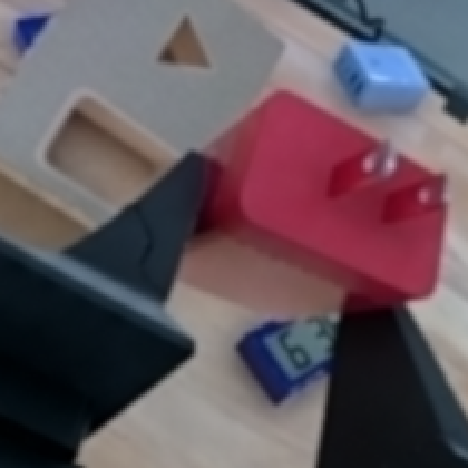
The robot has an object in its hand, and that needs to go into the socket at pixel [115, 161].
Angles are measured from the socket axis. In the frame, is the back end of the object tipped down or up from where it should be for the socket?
up
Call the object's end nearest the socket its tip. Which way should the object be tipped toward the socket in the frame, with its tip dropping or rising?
rising
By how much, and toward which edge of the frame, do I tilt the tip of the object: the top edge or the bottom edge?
14° toward the top edge
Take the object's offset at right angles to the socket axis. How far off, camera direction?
9 mm too far from the camera.
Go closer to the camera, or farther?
Closer.
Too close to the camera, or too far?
Too far.
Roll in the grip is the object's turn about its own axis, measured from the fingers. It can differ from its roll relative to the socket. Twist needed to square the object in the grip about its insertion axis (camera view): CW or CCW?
CW
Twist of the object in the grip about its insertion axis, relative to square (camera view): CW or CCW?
CCW
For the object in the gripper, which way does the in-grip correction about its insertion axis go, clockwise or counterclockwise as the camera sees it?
clockwise
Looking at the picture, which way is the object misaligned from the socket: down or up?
Down
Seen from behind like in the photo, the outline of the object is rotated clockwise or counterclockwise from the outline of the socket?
counterclockwise
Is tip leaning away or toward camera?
away
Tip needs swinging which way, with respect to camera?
Toward the camera.
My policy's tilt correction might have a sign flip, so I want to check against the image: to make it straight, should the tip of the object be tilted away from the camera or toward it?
The tip should be tilted toward the camera.
